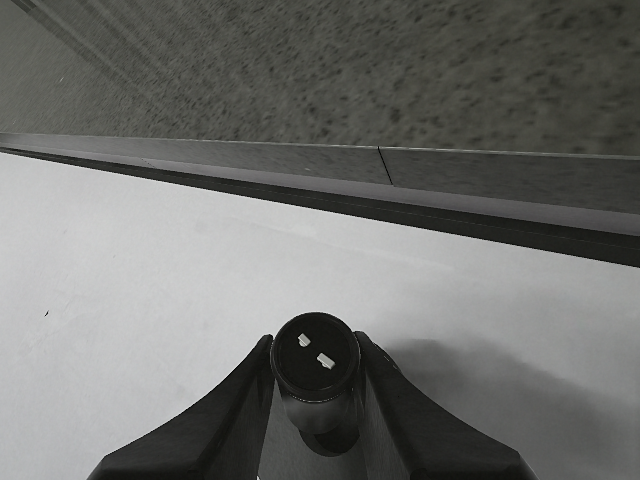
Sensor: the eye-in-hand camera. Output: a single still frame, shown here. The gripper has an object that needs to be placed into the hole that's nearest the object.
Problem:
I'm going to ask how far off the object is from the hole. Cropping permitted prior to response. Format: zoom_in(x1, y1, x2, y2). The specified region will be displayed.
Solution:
zoom_in(210, 270, 420, 480)
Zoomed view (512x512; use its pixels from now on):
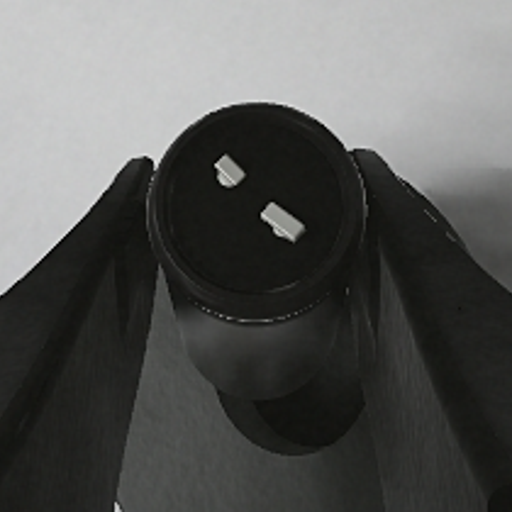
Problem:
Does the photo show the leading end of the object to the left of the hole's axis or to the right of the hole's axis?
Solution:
left
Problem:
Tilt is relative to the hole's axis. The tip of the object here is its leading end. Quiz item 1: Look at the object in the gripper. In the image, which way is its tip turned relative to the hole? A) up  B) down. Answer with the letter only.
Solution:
B
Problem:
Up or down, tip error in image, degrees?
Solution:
Down 11°
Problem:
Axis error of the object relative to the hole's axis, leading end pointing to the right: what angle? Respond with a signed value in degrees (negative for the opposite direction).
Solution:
-11
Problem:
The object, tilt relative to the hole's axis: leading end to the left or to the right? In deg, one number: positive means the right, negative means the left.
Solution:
-11
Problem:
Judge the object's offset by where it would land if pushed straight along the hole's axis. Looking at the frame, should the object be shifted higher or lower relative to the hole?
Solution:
Lower
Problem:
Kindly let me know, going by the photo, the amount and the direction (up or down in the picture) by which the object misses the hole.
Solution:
Up, 6 mm
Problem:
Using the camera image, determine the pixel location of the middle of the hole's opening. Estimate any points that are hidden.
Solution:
x=290, y=351
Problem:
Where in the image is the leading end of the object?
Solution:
x=259, y=308
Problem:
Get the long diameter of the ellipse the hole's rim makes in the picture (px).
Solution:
195
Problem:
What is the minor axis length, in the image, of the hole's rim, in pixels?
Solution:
163
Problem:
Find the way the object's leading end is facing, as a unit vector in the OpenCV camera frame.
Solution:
[0.00, 0.72, 0.69]
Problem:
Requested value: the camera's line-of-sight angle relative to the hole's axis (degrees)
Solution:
10
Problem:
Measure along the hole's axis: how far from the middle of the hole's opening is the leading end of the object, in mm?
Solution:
Can't tell exactly from nearly end-on: about 1 to 16 mm. A look from the side would help.
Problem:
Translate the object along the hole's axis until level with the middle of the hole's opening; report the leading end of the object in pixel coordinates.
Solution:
x=262, y=310
